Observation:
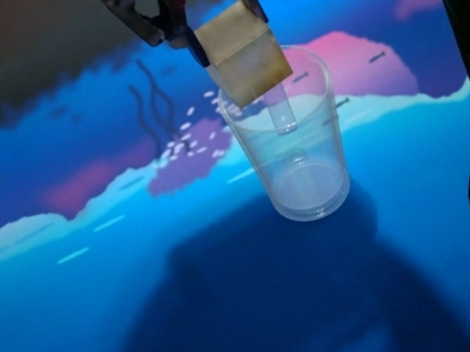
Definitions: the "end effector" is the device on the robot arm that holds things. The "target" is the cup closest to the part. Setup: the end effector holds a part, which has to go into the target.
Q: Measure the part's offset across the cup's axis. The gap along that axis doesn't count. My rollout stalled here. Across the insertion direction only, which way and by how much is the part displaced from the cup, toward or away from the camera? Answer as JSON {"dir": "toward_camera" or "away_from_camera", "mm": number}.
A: {"dir": "away_from_camera", "mm": 8.2}
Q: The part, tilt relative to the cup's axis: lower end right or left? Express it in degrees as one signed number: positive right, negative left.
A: +6
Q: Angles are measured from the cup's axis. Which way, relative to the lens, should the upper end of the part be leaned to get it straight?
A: Toward the lens
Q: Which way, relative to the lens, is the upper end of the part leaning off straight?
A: Away from the lens
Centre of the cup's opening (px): [273, 87]
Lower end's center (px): [252, 77]
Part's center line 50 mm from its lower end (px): [228, 31]
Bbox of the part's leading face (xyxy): [212, 44, 294, 110]
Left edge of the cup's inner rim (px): [221, 106]
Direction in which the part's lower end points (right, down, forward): [0.40, 0.67, 0.62]
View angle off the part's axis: 51°
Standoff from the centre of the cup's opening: 10.5 mm
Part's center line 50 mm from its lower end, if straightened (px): [236, 32]
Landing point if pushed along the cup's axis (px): [255, 85]
